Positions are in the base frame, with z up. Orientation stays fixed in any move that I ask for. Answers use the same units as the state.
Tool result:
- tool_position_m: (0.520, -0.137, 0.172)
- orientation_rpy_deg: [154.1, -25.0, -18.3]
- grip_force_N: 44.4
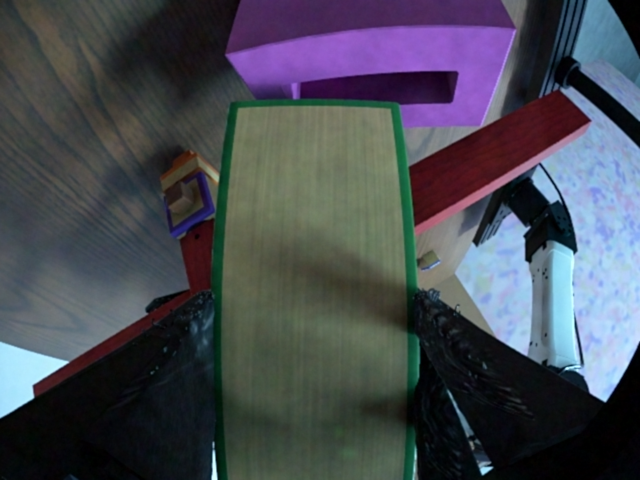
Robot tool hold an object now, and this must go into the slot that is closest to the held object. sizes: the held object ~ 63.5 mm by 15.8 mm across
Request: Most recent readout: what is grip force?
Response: 44.4 N
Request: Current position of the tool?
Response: (0.520, -0.137, 0.172)
